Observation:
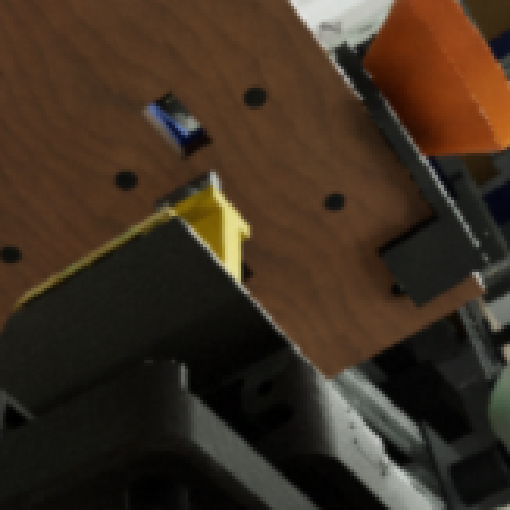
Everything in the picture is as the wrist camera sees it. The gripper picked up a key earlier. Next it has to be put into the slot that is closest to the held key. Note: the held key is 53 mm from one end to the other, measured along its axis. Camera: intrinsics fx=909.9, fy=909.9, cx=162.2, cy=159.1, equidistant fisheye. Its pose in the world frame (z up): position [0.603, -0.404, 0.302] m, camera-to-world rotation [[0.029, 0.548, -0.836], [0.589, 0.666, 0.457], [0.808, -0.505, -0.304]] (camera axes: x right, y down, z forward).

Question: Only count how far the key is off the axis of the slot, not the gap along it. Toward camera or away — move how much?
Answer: 4.6 mm toward the camera.
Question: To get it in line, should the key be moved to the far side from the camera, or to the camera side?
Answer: To the camera side, 4.6 mm.
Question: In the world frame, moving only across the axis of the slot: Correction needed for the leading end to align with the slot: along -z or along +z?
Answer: +z
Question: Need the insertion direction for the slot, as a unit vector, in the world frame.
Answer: [-1.00, 0.00, -0.02]
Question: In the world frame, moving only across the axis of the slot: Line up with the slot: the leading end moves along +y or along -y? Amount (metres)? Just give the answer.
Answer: -y, 0.0042 m
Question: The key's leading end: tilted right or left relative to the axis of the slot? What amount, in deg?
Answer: right, 5 deg
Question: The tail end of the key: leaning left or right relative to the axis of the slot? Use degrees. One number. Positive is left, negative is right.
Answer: 5
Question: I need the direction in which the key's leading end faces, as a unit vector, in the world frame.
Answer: [-1.00, 0.03, 0.06]
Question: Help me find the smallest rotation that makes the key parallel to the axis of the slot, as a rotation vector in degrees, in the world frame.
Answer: [0, -5, 2]
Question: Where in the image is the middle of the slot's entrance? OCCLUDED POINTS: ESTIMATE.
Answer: (177, 126)
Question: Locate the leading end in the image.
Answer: (186, 191)
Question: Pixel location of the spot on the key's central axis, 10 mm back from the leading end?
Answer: (186, 217)
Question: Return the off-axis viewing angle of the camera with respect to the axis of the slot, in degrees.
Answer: 31 deg
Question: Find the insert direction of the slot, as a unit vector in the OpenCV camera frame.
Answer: [-0.05, -0.54, 0.84]
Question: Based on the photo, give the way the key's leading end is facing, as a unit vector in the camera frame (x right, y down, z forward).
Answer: [0.04, -0.55, 0.83]
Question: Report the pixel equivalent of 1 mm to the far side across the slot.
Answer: 3.4
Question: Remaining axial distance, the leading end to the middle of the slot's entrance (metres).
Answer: 0.0219 m
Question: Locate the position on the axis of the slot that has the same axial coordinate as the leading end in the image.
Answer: (183, 174)
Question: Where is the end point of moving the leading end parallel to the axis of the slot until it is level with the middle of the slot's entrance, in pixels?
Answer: (180, 141)
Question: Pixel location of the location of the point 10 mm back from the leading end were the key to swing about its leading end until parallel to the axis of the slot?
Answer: (189, 216)
